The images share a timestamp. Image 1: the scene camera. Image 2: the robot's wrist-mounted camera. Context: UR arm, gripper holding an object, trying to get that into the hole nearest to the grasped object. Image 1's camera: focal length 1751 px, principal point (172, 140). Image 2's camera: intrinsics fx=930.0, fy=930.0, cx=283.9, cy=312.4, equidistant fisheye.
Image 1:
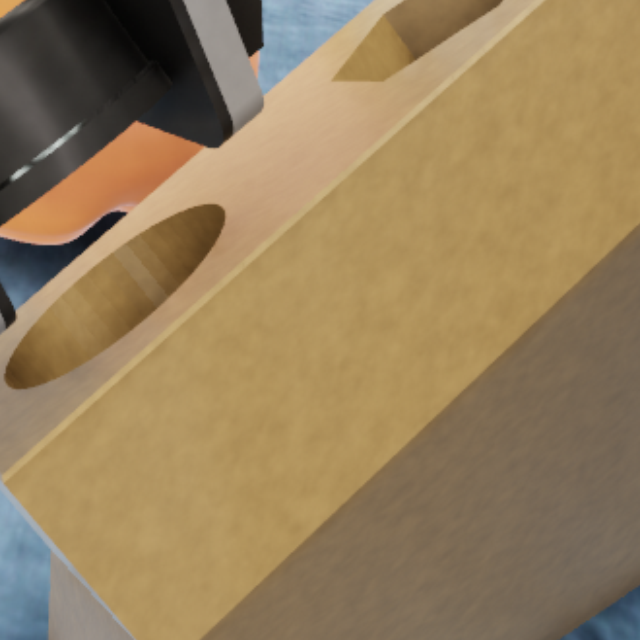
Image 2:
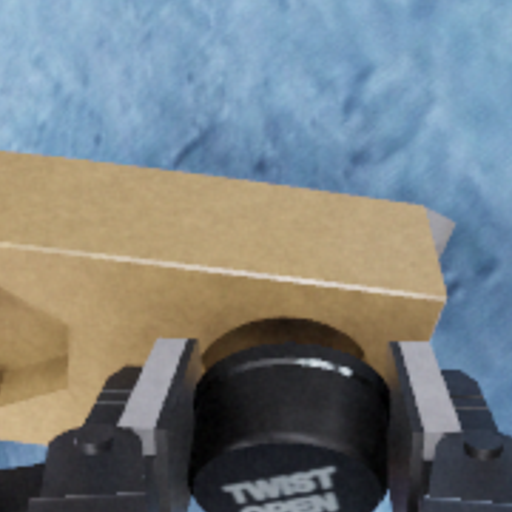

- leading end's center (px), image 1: (55, 172)
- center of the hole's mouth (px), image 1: (113, 293)
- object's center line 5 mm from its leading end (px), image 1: (27, 136)
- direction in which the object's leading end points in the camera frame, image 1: [0.60, 0.79, 0.10]
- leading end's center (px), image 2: (292, 406)
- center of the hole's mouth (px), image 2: (283, 382)
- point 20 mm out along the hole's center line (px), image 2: (286, 465)
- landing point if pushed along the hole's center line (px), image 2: (288, 329)
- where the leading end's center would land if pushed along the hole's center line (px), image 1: (156, 298)
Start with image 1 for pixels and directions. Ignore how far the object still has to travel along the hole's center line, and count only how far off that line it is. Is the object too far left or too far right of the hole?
right
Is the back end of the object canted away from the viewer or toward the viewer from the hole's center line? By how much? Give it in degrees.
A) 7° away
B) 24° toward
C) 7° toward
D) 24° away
A
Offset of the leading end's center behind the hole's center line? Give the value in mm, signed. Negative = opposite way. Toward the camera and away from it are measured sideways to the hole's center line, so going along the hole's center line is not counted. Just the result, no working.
-13.3
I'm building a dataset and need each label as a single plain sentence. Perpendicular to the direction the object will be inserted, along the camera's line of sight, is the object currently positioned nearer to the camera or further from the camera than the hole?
It is positioned nearer to the camera.
